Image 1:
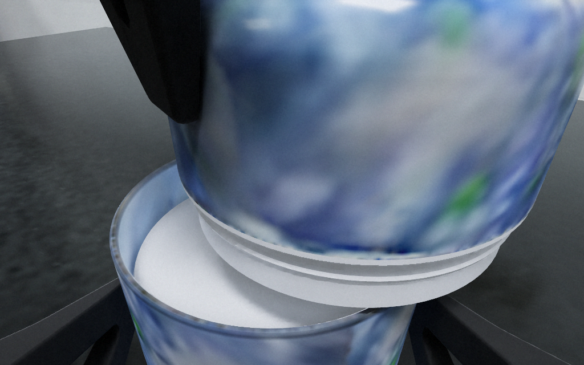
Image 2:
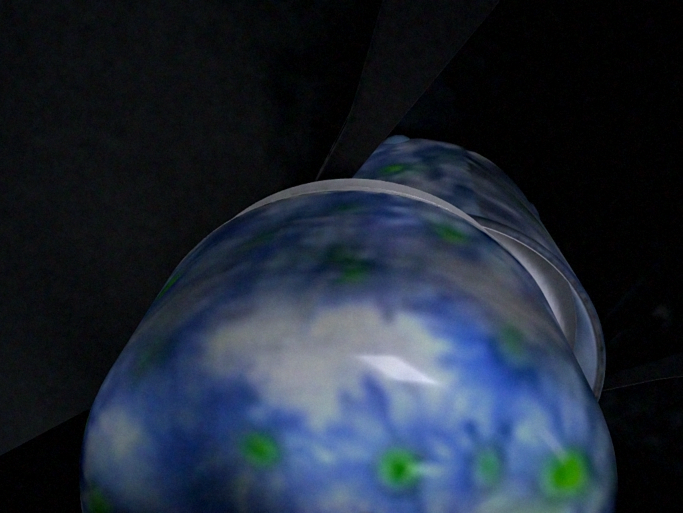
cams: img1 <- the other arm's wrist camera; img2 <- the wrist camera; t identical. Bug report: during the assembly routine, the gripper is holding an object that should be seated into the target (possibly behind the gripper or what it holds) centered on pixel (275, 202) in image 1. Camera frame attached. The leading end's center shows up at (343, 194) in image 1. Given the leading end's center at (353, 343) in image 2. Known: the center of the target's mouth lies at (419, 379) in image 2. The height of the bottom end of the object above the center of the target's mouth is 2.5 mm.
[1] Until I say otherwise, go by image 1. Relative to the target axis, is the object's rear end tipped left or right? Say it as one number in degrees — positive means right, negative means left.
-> -1.3
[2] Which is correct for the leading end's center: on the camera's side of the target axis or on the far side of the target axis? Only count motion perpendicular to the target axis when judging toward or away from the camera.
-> Far side
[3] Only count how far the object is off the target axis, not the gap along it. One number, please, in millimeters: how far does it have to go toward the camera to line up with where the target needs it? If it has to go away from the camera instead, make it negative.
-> +3 mm
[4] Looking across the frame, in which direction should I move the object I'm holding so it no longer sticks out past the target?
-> To the left.
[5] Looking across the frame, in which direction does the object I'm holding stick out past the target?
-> To the right.
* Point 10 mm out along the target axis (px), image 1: (275, 172)
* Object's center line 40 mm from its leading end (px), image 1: (356, 50)
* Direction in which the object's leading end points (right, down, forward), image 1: [0.00, 0.85, 0.52]
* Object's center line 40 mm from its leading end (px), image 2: (346, 471)
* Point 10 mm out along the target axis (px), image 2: (421, 405)
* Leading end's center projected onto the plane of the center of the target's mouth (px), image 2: (353, 338)
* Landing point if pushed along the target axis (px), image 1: (342, 201)
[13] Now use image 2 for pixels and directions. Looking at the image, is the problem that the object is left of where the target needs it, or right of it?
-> It's left of it.
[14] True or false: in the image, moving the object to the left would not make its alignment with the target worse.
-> False
